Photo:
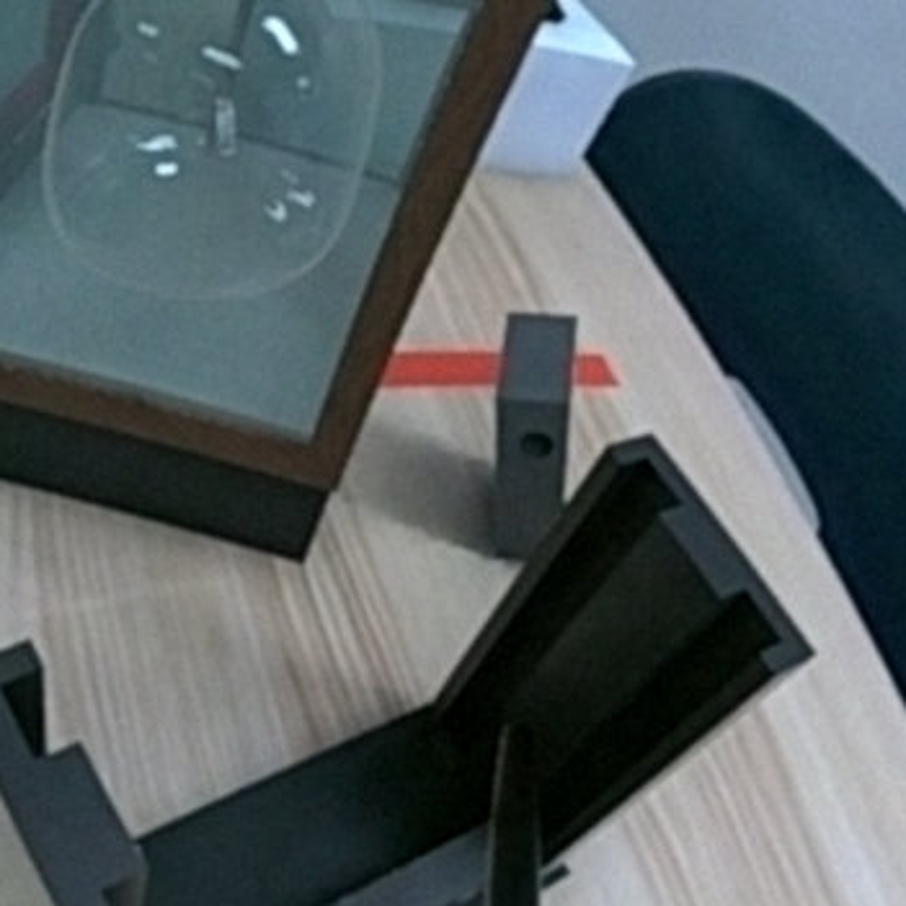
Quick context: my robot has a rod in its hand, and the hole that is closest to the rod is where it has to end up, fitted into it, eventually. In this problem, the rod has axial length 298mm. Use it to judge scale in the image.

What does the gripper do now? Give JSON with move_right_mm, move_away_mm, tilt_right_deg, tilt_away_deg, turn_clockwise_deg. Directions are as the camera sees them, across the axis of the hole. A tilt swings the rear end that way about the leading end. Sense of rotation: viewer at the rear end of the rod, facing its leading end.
{"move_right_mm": -3.3, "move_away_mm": 6.1, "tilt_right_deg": -3, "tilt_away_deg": 14, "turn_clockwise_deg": 0}
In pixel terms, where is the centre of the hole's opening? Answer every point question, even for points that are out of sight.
(535, 445)
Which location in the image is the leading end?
(518, 728)
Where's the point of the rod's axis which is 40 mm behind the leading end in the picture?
(514, 863)
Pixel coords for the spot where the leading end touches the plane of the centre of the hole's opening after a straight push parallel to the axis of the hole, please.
(548, 432)
